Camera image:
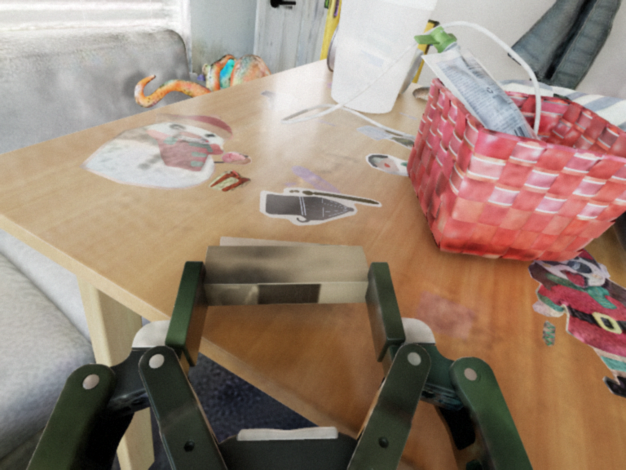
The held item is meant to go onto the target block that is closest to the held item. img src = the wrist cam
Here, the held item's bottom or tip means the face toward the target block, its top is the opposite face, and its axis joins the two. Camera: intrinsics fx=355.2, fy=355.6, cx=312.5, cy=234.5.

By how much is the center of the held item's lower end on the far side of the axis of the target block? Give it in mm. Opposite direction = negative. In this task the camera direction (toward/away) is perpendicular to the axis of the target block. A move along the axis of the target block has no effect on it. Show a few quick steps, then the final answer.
Bottom at (286,284), target block at (287,254)
Gap along the axis ≈ 6.2 mm
Pushed straight on, it lands at (285,293)
Its miss has a component of 38.2 px closer to the camera
Scale that way ≈ 1.35 px/mm
Offset = 38.2 / 1.35 = 28.3 mm
Answer: -28.3
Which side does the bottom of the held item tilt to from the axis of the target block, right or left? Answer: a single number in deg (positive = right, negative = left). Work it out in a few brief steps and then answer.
Bottom at (286,284)
10 mm back along its center line: (288,270)
If it were straight, that would be at (289,270)
The difference has a component of 1.7 px left
At about 2.15 px/mm, that's 1.7 / 2.15 = 0.8 mm
Its top leans asin(0.8 / 10) = 5° that way, so its bottom points right
Answer: 5
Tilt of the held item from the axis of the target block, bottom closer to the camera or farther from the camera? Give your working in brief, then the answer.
If it were straight, the held item would be seen about 43° from end-on
It's seen about 42° from end-on
Its top leans 43 - 42 = 1° closer to the camera, so its bottom points farther from the camera
Answer: Farther
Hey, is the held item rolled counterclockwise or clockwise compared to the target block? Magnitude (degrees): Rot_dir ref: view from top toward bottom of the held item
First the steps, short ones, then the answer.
Across its bottom, its midline runs from (207,285) to (362,283)
Matched to the target block, that would run from (207,285) to (362,284)
So it's rolled about 1° counterclockwise
Answer: Counterclockwise, 1°
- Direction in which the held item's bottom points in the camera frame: [-0.09, 0.76, 0.64]
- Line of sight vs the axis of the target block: 48°
